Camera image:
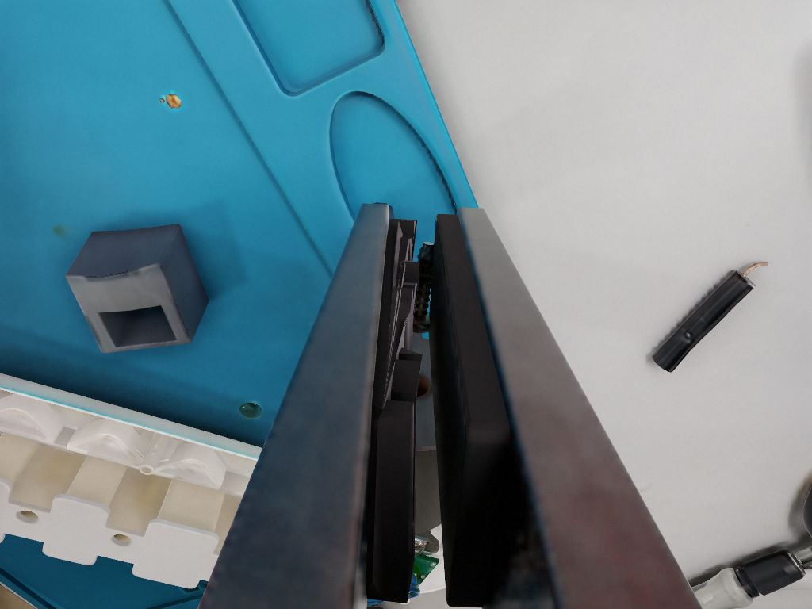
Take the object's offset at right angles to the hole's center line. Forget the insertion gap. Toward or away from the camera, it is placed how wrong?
Too far away from the camera
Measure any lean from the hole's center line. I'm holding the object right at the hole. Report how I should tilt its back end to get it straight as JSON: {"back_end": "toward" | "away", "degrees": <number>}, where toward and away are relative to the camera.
{"back_end": "toward", "degrees": 10.6}
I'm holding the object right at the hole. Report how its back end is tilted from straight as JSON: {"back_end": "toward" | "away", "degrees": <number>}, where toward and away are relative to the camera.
{"back_end": "away", "degrees": 10.6}
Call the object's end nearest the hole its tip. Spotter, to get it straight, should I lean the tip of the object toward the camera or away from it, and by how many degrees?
Away from the camera, 10.6°
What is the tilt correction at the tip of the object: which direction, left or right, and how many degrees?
Left, 1.5°
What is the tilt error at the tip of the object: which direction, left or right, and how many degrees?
Right, 1.5°
